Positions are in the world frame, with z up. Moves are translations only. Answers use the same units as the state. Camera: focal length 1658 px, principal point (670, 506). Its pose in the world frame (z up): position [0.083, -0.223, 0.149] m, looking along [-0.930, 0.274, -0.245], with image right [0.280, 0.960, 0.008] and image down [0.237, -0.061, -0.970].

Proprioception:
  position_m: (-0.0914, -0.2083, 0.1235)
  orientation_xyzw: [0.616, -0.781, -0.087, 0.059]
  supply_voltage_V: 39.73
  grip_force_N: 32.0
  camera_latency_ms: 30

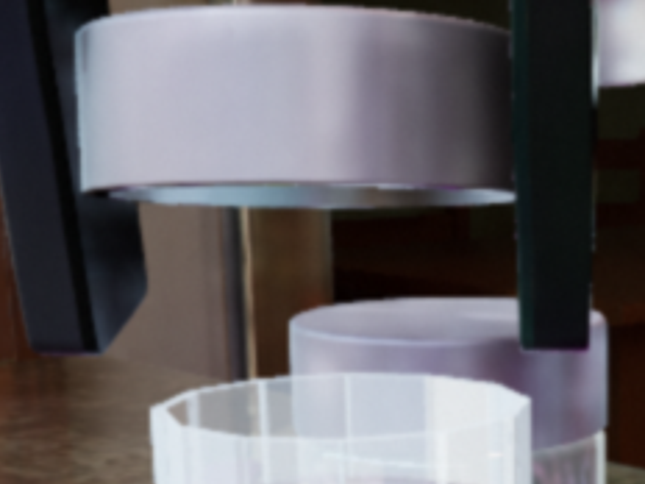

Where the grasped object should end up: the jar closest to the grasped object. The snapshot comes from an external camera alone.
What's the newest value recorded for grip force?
32.0 N
